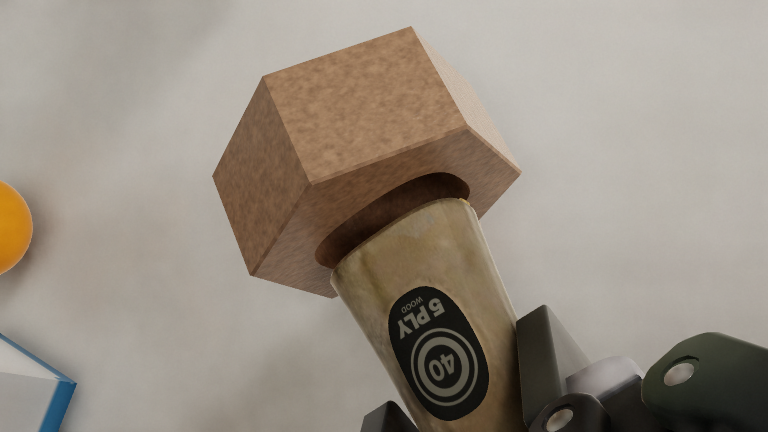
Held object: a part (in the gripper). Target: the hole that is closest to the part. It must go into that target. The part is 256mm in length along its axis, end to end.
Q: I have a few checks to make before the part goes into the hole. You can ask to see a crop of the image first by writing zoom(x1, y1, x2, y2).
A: zoom(160, 12, 580, 432)
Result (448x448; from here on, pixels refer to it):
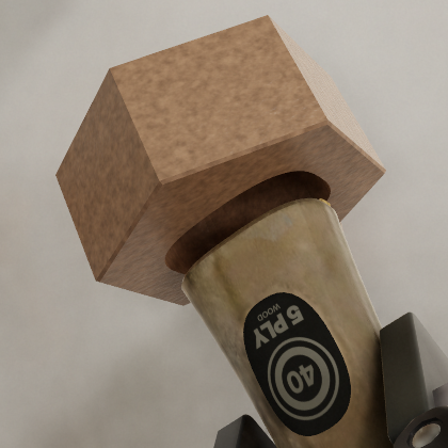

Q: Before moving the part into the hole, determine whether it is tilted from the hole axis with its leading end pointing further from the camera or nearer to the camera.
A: Nearer

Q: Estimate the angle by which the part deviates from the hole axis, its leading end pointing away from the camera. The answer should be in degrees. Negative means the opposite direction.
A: -2

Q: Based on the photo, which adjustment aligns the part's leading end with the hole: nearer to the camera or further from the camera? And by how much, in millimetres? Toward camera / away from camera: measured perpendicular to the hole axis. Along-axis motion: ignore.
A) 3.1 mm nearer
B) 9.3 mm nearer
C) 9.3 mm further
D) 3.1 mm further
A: A

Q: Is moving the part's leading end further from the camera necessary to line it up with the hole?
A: No
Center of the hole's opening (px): (246, 226)
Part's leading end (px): (255, 244)
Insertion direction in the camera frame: [-0.39, -0.81, 0.44]
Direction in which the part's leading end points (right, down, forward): [-0.40, -0.82, 0.41]
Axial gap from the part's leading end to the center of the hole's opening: 3.0 mm
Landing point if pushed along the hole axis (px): (249, 232)
